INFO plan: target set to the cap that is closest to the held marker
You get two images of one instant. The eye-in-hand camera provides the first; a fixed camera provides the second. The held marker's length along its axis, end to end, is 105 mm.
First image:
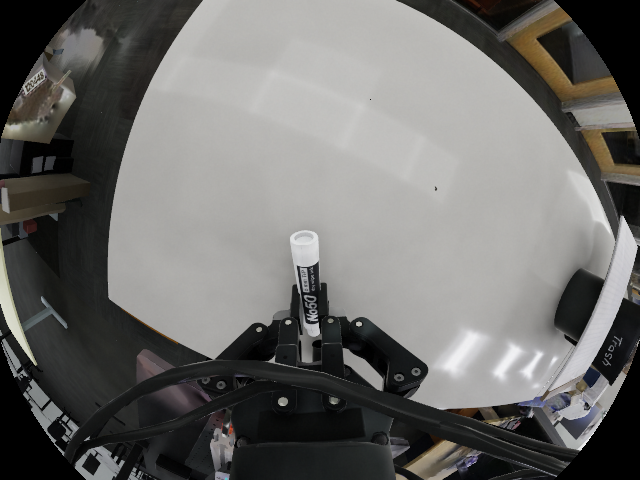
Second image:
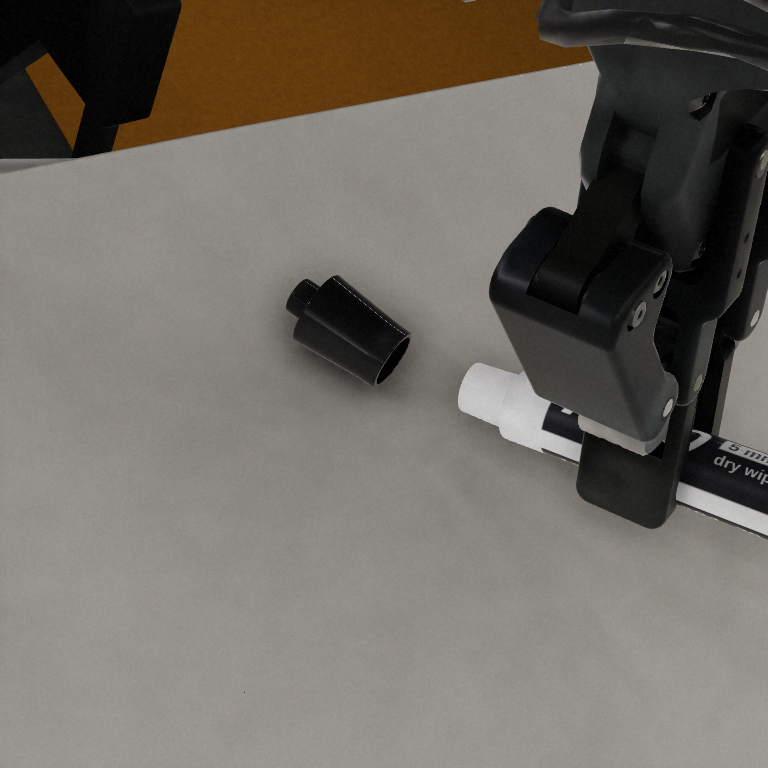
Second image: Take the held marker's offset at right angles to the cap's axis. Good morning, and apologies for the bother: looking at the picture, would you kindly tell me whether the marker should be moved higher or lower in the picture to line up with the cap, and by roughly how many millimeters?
Lower, by 5.3 mm

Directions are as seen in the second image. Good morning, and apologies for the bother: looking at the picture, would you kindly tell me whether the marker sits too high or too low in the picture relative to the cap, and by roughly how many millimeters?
Too high, by 5.3 mm

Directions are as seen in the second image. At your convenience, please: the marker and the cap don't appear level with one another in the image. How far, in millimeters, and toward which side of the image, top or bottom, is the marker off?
Toward the top, 5.3 mm

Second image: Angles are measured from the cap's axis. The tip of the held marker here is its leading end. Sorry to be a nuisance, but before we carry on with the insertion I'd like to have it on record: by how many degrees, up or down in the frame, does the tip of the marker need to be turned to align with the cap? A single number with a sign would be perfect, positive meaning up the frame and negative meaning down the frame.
+13°

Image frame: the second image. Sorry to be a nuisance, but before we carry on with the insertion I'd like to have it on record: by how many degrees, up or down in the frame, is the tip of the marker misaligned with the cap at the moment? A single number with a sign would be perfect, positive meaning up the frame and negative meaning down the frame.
-13°

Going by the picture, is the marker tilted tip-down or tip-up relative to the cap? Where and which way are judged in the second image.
tip-down

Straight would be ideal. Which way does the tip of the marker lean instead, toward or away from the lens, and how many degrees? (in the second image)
Away from the lens, 15°

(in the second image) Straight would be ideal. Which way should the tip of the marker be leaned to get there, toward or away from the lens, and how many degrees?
Toward the lens, 15°
